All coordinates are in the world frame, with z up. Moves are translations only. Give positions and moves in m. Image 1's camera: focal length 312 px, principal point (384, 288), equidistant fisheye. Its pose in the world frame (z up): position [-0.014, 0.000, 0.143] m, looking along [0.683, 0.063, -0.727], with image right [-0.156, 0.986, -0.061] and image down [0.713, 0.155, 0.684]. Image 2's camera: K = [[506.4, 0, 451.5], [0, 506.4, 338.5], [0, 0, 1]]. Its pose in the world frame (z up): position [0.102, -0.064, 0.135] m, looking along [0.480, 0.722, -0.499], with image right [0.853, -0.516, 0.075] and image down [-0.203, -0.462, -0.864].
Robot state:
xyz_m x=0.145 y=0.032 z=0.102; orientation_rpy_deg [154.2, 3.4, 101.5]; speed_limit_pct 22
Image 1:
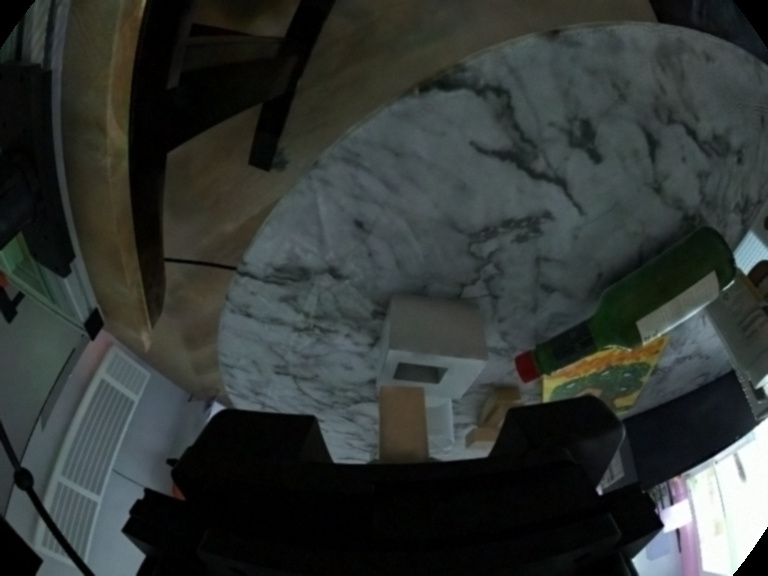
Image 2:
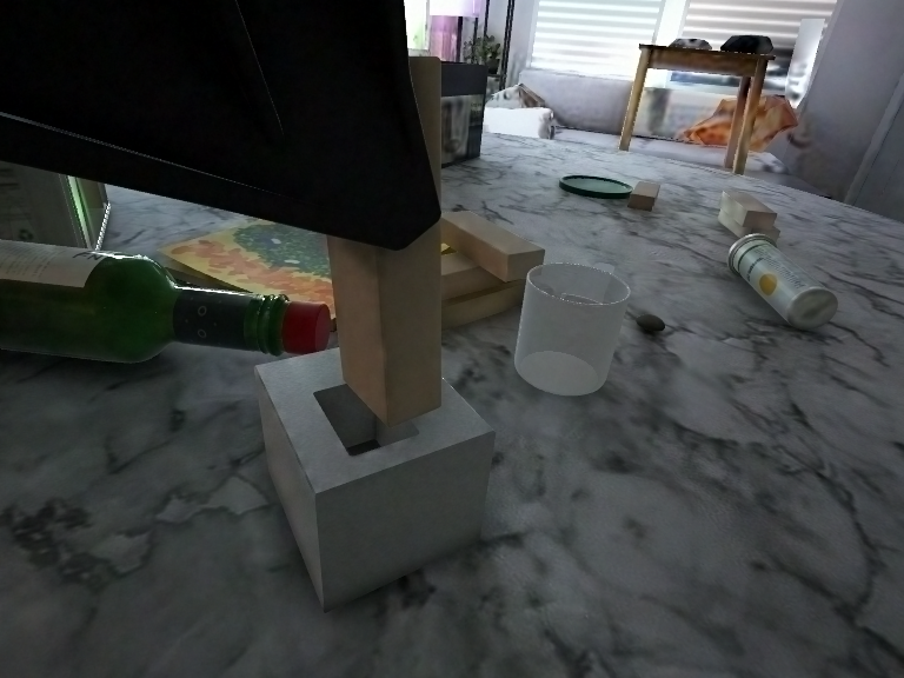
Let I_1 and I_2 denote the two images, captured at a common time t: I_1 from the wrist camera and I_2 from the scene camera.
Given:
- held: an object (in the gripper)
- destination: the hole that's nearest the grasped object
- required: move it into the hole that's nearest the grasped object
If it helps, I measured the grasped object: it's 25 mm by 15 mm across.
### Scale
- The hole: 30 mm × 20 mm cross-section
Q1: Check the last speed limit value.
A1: 22%
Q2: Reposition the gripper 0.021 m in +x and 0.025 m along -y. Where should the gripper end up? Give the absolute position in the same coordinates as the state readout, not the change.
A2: x=0.166 y=0.007 z=0.102
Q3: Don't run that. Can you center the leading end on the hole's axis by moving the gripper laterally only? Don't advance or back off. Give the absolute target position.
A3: x=0.142 y=0.043 z=0.102
